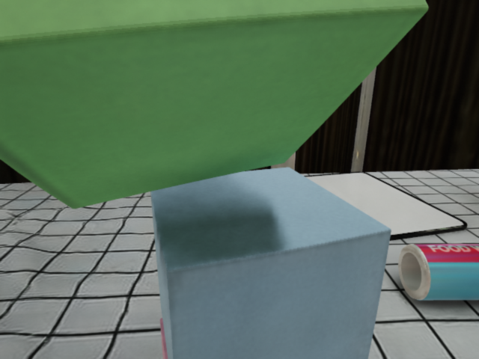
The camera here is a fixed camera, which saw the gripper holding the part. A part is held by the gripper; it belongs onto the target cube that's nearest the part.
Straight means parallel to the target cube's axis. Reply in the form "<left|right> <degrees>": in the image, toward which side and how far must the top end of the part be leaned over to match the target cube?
right 15.3
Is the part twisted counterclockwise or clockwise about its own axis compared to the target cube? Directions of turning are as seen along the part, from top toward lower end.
clockwise
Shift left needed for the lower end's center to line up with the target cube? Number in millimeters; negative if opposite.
-15.4
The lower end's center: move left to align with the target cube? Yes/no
no
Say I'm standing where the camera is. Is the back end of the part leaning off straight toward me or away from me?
Away
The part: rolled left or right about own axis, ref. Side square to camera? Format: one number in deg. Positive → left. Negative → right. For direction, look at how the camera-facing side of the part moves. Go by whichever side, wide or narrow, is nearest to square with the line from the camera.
-9.9
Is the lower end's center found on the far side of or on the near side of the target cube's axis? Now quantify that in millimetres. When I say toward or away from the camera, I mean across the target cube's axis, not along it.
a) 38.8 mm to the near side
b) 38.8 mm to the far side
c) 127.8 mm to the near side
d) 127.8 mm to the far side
a
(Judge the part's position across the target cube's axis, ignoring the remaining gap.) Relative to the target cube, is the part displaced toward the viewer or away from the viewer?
Toward the viewer
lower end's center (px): (195, 143)
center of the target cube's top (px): (249, 200)
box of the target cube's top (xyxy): [146, 165, 396, 272]
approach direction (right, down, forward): [-0.01, 0.94, 0.33]
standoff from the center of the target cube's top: 30.7 mm
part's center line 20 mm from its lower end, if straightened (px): (192, 50)
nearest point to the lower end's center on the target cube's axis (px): (251, 118)
